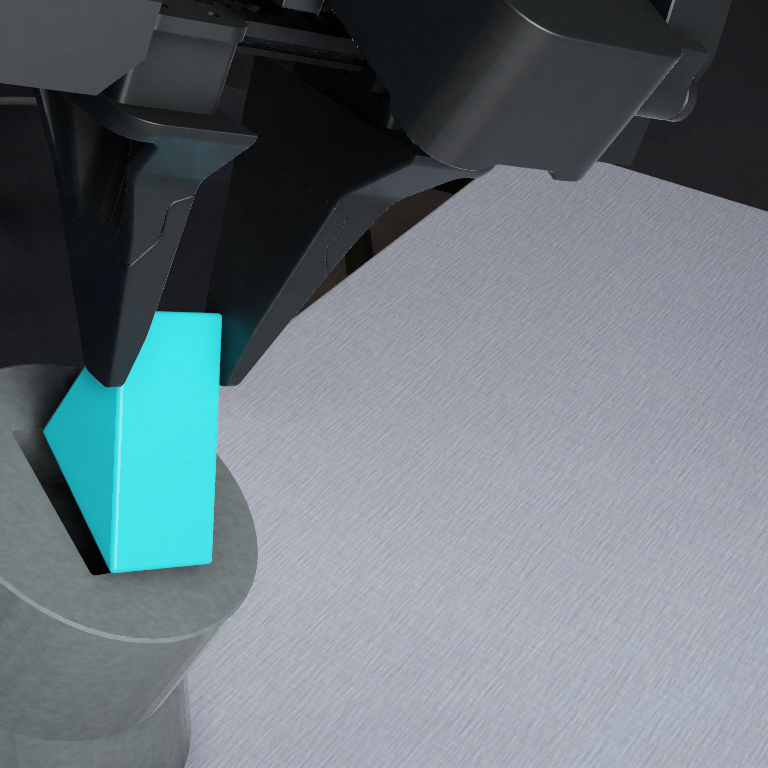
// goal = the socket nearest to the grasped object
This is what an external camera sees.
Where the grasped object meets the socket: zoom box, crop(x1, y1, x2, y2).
crop(0, 360, 360, 720)
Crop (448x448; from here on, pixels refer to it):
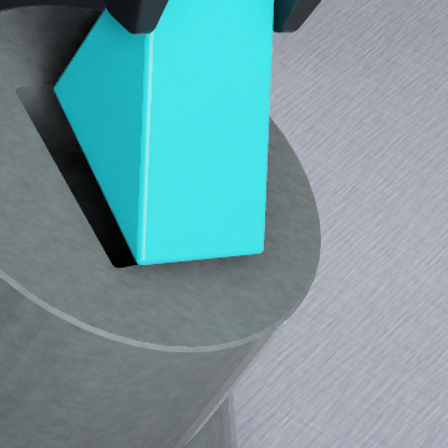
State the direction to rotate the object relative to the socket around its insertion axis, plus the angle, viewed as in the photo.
counterclockwise, 4°
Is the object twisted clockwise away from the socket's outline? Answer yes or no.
Yes
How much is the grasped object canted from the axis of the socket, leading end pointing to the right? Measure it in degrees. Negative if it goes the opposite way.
-1
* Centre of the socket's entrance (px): (127, 167)
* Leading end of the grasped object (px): (155, 172)
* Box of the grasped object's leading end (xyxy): [49, 84, 261, 268]
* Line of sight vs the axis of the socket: 48°
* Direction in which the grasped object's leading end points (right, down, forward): [-0.53, 0.65, 0.54]
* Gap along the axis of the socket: 3.2 mm
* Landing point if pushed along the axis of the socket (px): (148, 182)
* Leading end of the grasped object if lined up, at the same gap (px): (134, 156)
